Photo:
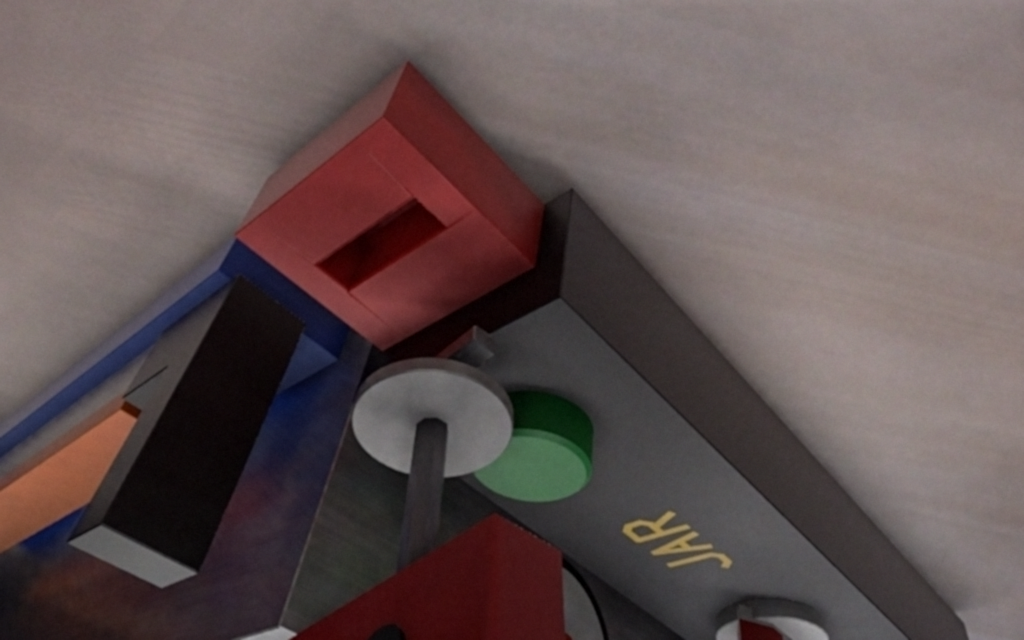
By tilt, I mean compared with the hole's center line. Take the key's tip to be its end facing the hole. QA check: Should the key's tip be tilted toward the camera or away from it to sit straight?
The tip should be tilted 6.5° toward the camera.

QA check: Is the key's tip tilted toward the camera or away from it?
The tip is tilted 6.5° away from the camera.

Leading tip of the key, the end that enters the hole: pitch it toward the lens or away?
Toward the lens

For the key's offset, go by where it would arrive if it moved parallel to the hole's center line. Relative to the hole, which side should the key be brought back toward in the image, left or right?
Left

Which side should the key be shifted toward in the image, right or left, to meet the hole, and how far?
Left, 16.5 mm

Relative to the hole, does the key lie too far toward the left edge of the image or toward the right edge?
It lies too far toward the right edge.

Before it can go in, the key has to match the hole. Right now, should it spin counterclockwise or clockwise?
clockwise

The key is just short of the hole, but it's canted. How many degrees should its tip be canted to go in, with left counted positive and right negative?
-4.7°

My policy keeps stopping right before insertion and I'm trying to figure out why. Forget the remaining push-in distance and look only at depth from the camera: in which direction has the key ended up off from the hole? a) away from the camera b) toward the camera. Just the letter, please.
a
